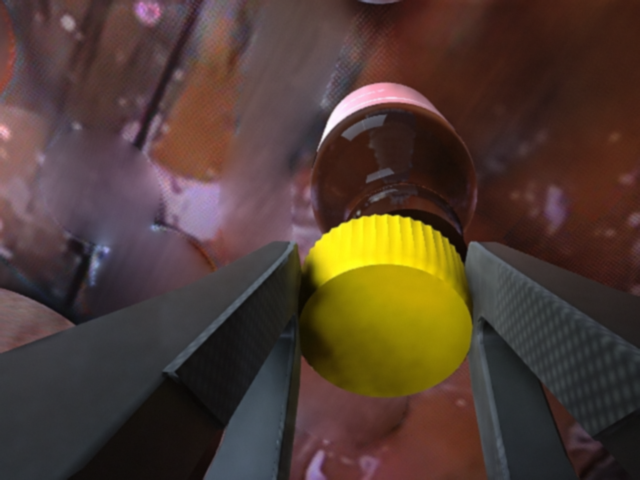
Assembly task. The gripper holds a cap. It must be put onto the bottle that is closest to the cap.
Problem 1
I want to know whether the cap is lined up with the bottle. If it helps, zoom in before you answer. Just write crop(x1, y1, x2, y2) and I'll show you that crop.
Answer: crop(190, 100, 490, 400)
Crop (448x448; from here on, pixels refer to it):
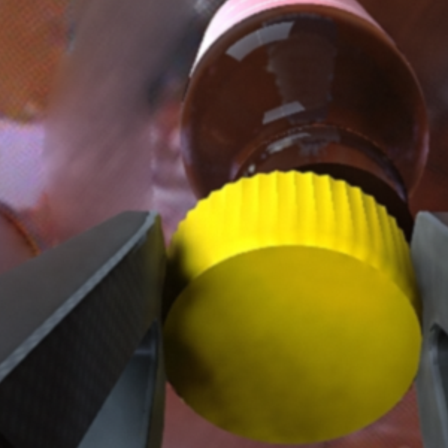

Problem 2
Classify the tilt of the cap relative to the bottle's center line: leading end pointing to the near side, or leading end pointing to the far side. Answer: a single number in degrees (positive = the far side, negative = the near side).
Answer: -10

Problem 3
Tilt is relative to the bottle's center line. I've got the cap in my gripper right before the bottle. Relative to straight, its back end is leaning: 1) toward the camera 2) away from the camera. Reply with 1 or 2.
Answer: 2

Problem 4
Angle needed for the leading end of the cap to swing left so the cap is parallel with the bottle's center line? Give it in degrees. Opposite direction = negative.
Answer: 1
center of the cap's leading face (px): [286, 278]
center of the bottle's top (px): [322, 251]
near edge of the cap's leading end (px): [269, 171]
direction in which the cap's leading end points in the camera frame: [0.07, -0.52, 0.85]
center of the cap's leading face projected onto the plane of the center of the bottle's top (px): [283, 251]
